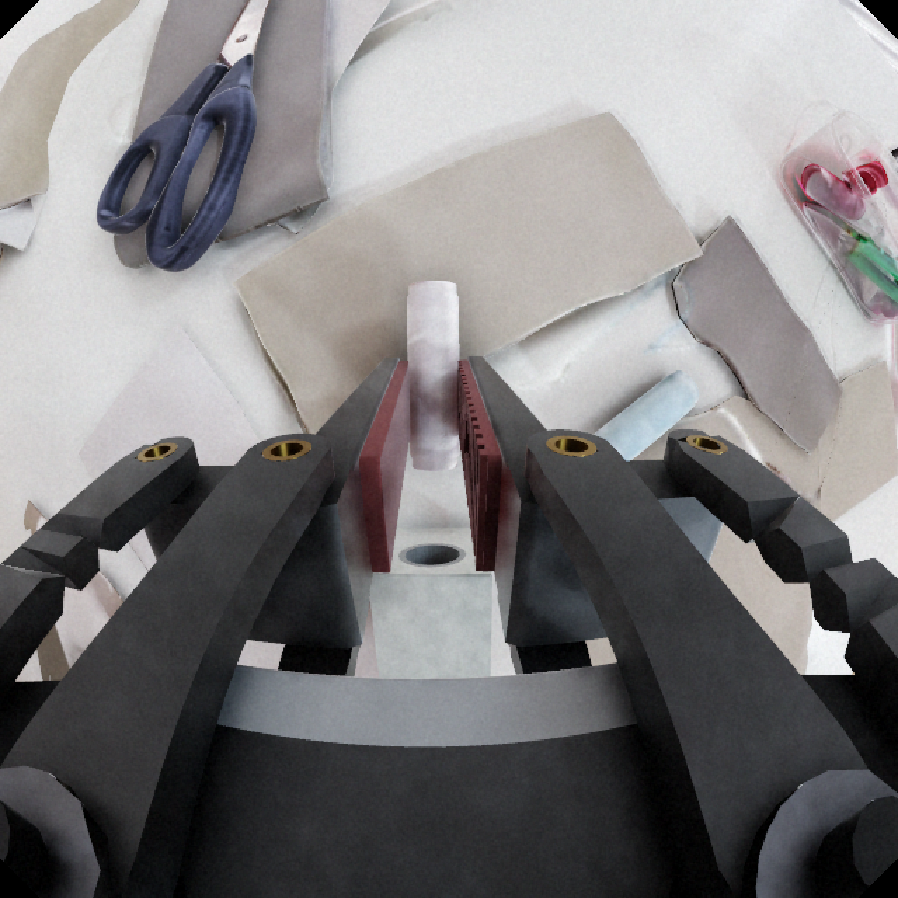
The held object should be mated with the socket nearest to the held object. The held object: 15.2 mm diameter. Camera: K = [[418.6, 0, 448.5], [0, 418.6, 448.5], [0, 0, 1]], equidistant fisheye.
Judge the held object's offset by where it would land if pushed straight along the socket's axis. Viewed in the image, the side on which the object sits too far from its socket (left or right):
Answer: Right
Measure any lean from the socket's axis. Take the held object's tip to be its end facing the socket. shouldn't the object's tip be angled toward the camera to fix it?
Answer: yes
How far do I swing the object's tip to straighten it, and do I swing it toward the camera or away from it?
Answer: 4°, toward the camera
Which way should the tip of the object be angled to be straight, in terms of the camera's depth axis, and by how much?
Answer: Toward the camera, 4°
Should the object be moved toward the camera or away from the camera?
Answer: toward the camera
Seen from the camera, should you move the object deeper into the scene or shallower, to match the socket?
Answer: Shallower
